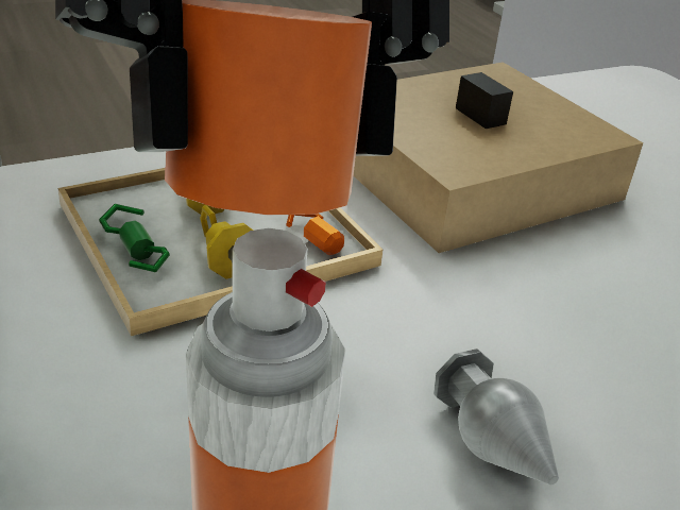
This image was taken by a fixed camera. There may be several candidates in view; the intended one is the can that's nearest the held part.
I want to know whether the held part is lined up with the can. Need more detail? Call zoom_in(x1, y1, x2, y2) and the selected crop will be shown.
zoom_in(50, 0, 420, 370)
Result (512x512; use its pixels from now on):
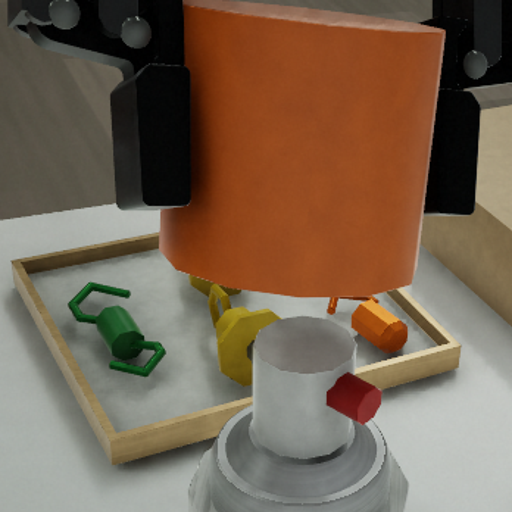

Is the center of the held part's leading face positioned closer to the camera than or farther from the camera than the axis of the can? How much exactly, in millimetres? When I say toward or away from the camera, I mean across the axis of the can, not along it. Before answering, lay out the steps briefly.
Bottom at (290, 260), can at (305, 343)
Gap along the axis ≈ 18.1 mm
Pushed straight on, it lands at (288, 348)
Its miss has a component of 5.4 px closer to the camera
Scale that way ≈ 3.21 px/mm
Offset = 5.4 / 3.21 = 1.7 mm
Answer: 1.7 mm closer

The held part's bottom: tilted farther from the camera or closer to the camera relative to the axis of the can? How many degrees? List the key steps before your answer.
If it were straight, the held part would be seen about 59° from end-on
It's seen about 75° from end-on
Its rear end leans 75 - 59 = 16° farther from the camera, so its bottom points closer to the camera
Answer: 16 degrees closer

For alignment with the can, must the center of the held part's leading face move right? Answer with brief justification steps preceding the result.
Bottom at (290, 260), can at (305, 343)
Gap along the axis ≈ 18.1 mm
Pushed straight on, it lands at (288, 348)
Its miss has a component of 16.4 px left
Scale that way ≈ 5.63 px/mm
Offset = 16.4 / 5.63 = 2.9 mm
Answer: yes
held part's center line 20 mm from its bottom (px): (300, 141)
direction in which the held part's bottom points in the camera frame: [-0.11, 0.94, 0.32]
